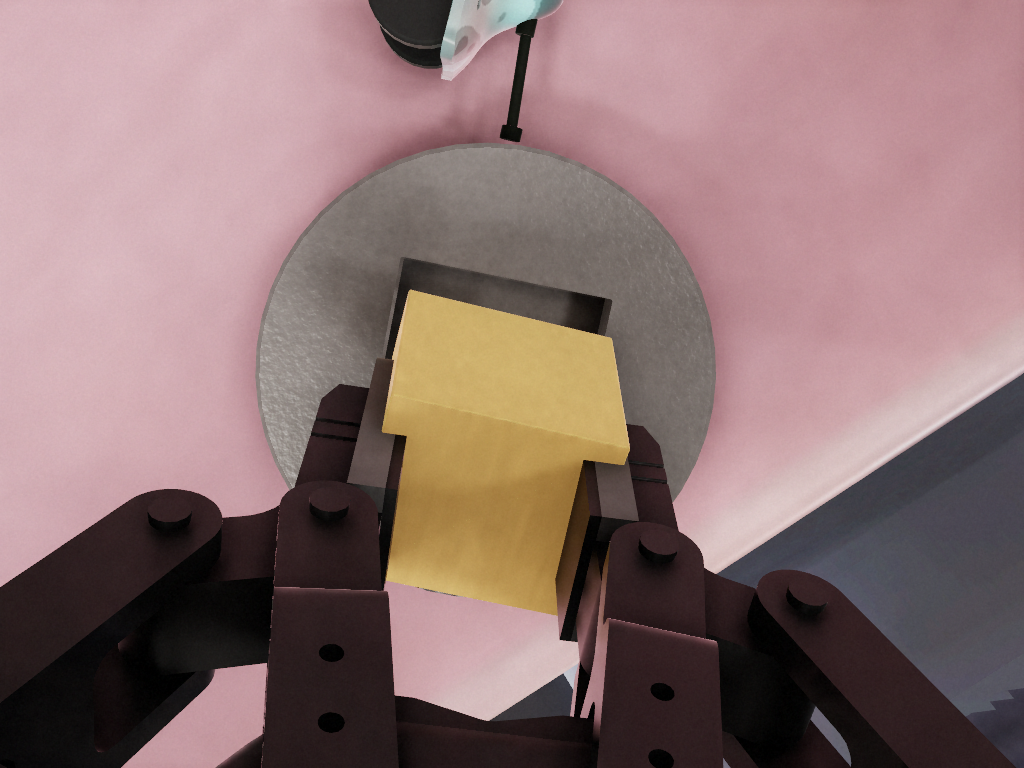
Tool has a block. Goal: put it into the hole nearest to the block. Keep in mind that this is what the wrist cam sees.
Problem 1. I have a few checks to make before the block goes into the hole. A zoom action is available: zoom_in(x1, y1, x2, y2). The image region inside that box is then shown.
zoom_in(300, 170, 720, 590)
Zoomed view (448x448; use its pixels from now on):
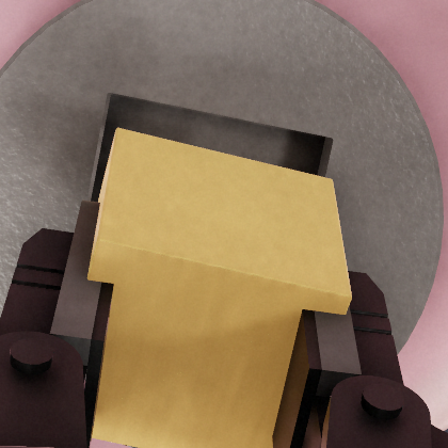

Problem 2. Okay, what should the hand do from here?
Tilt the block's rear end 21° up in the image, pivoting on its leading end. Turn it 3° counterclockwise, as seen from its rear end. Then guide it straight in.

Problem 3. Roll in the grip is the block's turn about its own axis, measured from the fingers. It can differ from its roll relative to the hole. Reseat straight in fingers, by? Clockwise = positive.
-6°

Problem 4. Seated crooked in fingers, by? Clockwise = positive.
+6°

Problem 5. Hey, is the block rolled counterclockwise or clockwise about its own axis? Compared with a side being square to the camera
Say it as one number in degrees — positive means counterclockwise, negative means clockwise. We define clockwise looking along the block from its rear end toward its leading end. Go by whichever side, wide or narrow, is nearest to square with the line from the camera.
-13
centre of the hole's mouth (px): [199, 221]
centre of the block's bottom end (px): [199, 240]
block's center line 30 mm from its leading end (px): [196, 352]
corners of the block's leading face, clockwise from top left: [116, 126], [333, 178], [274, 343], [73, 299]
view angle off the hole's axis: 9°

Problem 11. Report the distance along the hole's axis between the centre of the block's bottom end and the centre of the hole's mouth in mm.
Can't tell exactly from nearly end-on: about 12 to 35 mm. A side view would help.
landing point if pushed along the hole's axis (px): [199, 222]
